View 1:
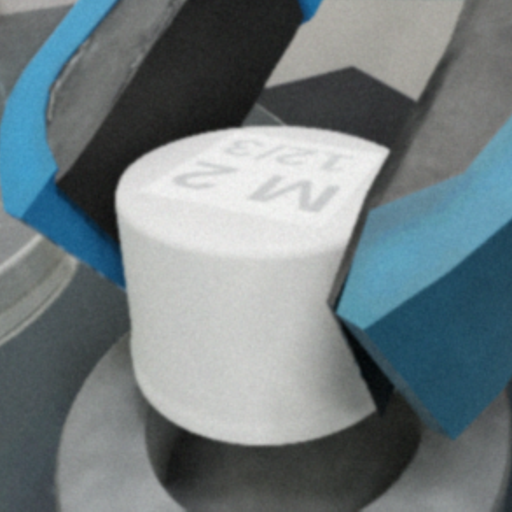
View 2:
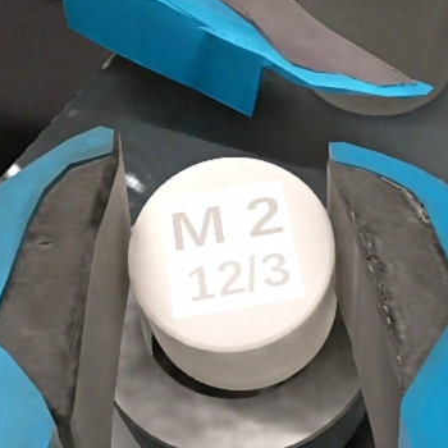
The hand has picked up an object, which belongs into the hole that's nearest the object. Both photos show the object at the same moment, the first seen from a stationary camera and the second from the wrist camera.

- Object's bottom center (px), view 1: (275, 334)
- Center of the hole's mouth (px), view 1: (287, 394)
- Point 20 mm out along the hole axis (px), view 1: (274, 297)
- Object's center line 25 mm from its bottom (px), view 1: (272, 185)
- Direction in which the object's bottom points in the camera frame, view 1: [-0.03, 0.90, 0.43]
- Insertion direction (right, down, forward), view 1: [0.04, 0.86, 0.52]
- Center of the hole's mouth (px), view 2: (234, 304)
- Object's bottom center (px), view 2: (242, 293)
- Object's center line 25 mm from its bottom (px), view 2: (231, 250)
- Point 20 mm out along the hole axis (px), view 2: (227, 263)
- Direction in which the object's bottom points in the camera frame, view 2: [0.08, 0.50, 0.86]
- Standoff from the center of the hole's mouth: 10.1 mm
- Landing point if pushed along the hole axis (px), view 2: (244, 312)
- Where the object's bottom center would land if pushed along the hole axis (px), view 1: (281, 380)
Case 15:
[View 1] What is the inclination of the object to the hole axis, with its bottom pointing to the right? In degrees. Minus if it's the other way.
-5
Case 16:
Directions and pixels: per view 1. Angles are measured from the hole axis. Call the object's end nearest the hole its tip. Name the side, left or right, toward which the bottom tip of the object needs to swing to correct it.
right
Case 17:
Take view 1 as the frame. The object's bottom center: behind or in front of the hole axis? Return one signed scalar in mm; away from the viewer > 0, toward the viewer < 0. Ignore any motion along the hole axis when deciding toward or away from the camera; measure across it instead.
3.1
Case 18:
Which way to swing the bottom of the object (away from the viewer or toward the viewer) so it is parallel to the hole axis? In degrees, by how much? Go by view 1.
Away, 5 deg
